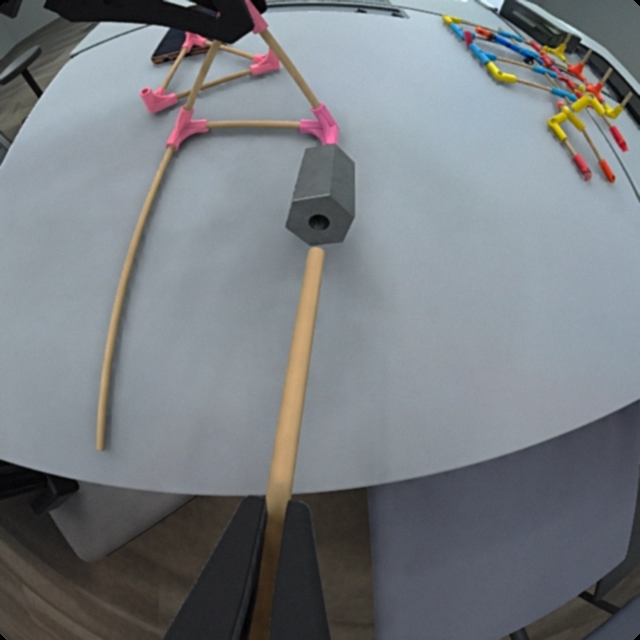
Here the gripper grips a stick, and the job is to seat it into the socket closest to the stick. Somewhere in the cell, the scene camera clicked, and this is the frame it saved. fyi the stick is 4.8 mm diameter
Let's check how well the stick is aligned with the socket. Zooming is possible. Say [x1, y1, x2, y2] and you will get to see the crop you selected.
[210, 170, 430, 390]
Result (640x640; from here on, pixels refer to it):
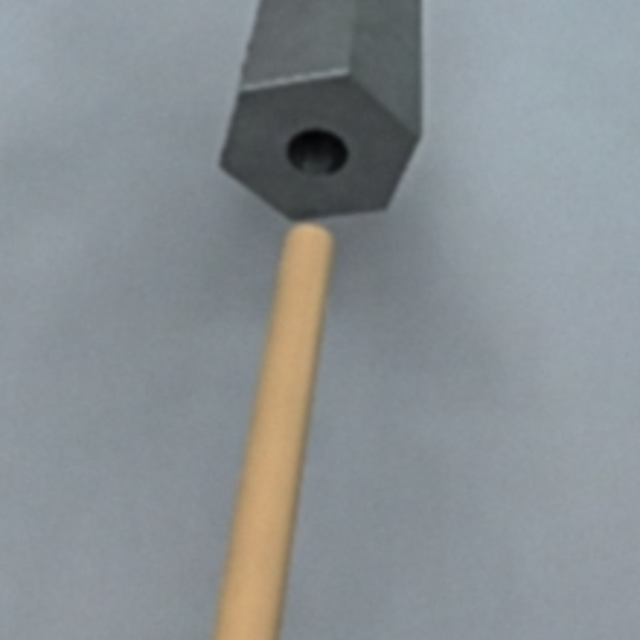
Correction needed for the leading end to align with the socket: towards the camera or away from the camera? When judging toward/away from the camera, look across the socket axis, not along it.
away
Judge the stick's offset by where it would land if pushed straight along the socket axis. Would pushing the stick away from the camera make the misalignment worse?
No
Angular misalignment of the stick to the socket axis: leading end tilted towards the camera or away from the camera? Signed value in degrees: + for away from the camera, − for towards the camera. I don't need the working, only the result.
0
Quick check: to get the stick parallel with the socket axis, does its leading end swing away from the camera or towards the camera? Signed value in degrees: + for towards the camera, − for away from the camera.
0
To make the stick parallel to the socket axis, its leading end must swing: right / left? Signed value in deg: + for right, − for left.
-2
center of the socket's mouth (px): [317, 153]
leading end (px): [310, 240]
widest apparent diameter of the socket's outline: 62 px
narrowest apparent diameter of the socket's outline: 46 px
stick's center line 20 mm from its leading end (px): [281, 415]
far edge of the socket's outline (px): [314, 175]
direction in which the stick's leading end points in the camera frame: [0.11, -0.84, 0.52]
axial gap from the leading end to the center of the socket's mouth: 16.5 mm
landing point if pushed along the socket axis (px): [323, 131]
